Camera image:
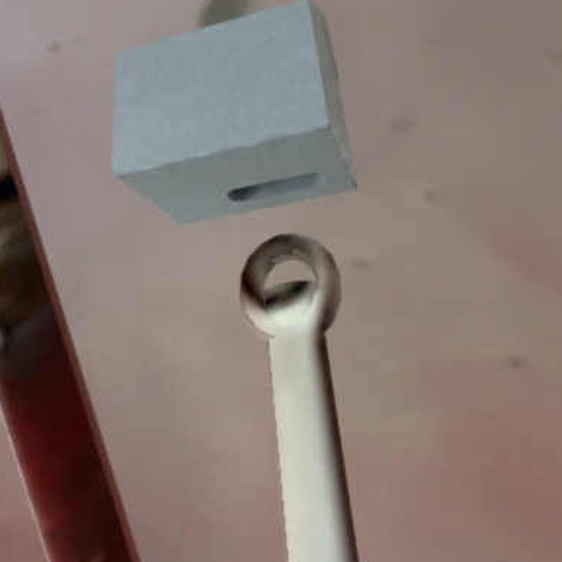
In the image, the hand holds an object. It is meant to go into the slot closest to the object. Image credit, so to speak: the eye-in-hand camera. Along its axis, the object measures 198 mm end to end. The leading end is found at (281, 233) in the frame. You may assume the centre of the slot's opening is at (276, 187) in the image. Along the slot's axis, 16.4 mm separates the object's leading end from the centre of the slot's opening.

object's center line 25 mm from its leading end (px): (292, 327)
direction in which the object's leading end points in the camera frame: [-0.07, -0.82, 0.57]
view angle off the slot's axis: 66°
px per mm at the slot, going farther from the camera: 1.4
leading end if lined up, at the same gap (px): (282, 242)
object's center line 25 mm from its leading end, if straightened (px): (292, 330)
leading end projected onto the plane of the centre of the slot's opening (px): (274, 177)

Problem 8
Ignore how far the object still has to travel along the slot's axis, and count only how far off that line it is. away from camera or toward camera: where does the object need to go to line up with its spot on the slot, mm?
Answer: away from camera, 7 mm

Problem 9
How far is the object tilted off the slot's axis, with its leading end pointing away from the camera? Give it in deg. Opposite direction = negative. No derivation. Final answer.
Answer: 7

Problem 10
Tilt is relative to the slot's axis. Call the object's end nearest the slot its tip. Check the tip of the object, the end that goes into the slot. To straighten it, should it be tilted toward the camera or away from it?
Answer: Toward the camera
